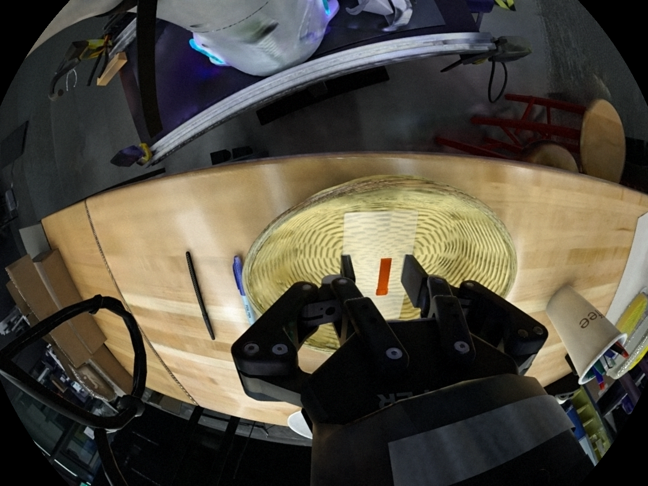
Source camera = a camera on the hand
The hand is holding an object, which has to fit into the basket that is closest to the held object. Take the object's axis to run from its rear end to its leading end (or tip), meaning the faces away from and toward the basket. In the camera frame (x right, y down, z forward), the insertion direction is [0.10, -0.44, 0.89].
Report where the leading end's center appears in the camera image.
(376, 271)
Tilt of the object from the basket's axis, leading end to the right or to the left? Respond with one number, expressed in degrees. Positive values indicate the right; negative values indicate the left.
-8
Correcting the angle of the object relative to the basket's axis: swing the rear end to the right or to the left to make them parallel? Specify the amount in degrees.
left, 8°
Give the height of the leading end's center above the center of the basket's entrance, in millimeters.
7 mm
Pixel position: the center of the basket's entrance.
(389, 293)
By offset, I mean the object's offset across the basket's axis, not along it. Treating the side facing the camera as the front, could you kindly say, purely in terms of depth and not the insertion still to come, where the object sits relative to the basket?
In front of it
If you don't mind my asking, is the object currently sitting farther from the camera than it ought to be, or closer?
closer
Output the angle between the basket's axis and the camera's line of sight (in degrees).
39°
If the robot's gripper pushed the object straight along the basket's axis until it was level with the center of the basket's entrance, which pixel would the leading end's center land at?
(375, 266)
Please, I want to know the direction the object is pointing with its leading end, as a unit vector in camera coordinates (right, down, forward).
[-0.02, -0.40, 0.92]
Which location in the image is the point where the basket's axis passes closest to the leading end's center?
(390, 299)
